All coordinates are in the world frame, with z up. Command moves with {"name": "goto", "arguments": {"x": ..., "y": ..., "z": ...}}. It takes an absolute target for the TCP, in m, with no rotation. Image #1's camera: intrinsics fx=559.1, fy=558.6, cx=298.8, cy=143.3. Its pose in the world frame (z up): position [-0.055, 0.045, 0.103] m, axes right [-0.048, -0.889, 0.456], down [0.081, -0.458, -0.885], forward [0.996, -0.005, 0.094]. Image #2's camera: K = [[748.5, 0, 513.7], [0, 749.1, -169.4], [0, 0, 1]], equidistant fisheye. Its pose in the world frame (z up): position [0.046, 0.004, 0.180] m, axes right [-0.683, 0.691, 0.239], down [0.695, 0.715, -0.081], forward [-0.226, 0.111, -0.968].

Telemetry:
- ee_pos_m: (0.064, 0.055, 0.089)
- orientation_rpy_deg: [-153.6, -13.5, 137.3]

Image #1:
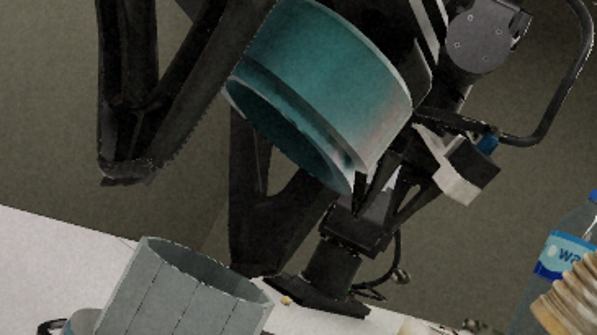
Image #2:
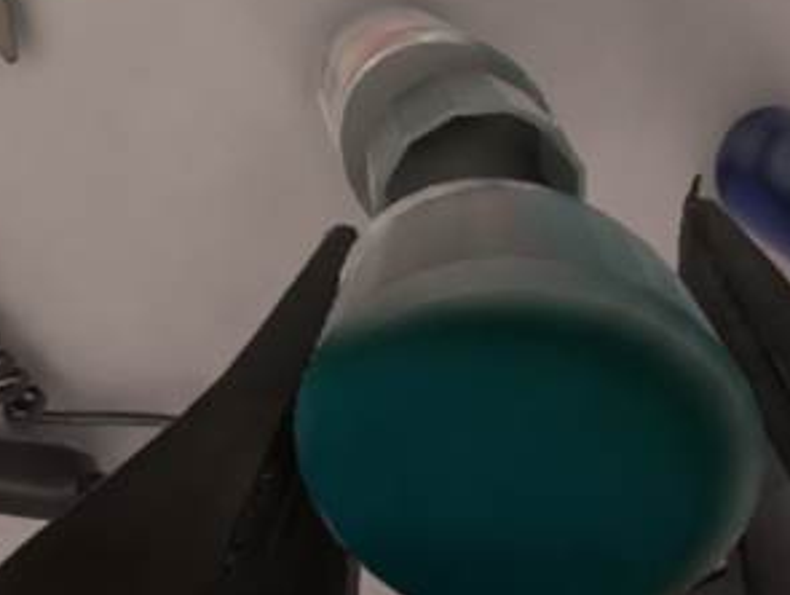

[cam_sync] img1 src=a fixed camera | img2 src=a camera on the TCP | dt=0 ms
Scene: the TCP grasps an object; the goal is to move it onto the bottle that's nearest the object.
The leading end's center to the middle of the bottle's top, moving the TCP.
{"name": "goto", "arguments": {"x": 0.058, "y": 0.054, "z": 0.056}}
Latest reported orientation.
[-153.6, -13.5, 137.3]
